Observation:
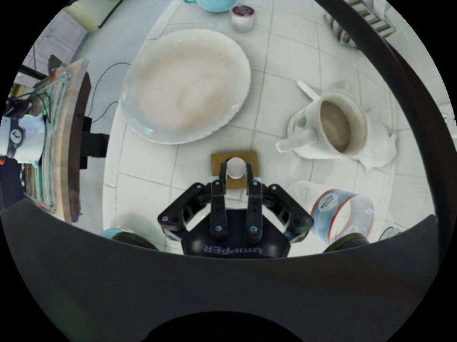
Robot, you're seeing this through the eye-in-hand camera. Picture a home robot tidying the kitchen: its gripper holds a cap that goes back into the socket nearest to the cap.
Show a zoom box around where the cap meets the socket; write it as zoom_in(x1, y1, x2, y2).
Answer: zoom_in(190, 110, 290, 210)
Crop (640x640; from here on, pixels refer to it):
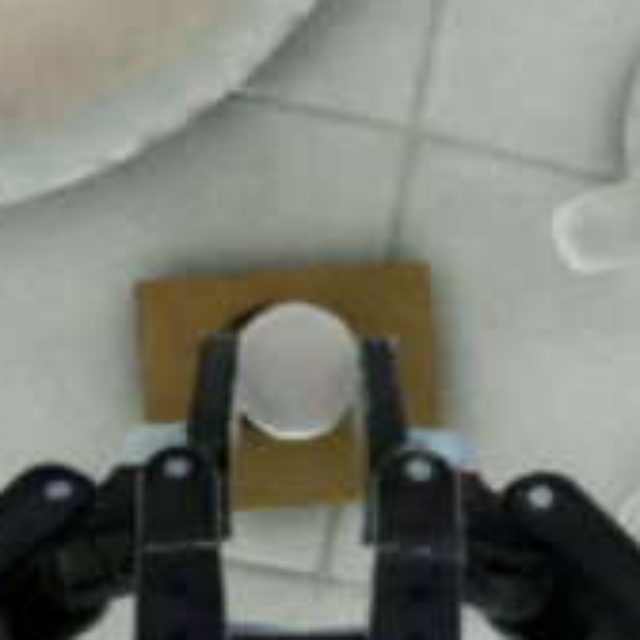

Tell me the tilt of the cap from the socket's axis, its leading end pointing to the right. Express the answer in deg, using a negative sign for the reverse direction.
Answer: +1.4

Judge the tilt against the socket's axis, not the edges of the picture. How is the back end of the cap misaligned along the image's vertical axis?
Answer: Tilted up

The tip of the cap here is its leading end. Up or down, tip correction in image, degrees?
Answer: Up 7.4°

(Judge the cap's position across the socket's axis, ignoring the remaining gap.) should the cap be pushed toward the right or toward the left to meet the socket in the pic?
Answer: toward the left

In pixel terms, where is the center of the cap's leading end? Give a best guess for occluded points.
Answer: (294,374)

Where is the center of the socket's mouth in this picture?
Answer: (278,368)

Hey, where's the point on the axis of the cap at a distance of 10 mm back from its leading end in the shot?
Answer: (295,369)

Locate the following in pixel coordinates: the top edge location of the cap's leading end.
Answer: (294,311)

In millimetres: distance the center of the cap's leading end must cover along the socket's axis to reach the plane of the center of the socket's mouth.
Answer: Unclear when looking along the axis: probably 17 to 42 mm. A side view would help.

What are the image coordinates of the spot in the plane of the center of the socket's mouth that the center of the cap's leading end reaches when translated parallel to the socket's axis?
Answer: (288,370)

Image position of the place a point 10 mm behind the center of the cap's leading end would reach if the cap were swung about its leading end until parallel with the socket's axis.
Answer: (297,376)

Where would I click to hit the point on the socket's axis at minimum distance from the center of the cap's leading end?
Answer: (283,372)
